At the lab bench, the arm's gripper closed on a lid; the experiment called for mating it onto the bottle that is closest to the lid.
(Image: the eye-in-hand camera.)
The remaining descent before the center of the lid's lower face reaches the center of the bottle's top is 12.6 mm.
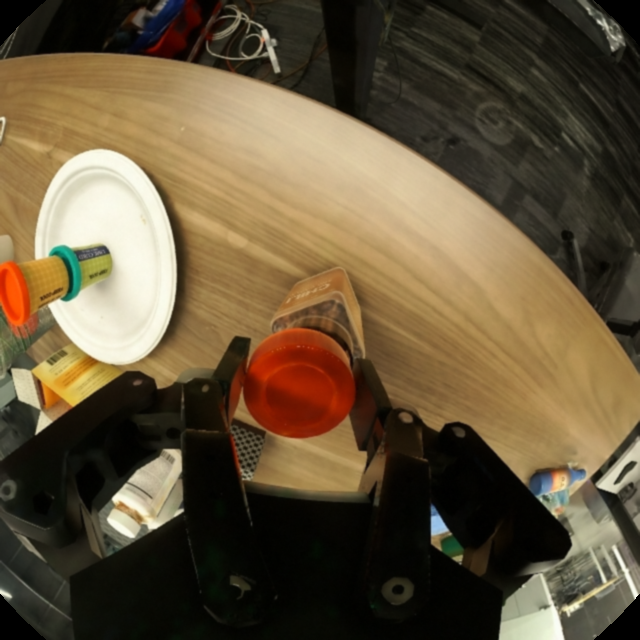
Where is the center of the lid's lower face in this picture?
[299, 376]
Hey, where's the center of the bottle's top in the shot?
[313, 363]
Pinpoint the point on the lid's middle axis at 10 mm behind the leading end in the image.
[299, 388]
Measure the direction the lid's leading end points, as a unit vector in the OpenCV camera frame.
[-0.06, -0.31, 0.95]
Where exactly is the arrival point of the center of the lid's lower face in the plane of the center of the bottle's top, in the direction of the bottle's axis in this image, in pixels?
[303, 362]
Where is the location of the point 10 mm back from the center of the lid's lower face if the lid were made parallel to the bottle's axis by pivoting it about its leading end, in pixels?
[295, 389]
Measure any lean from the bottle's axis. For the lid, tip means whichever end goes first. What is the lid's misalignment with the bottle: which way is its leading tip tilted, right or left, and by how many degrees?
Left, 7.6 degrees
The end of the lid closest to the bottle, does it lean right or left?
It leans left.
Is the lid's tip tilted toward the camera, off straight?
No.
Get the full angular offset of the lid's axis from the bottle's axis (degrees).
9.0 deg
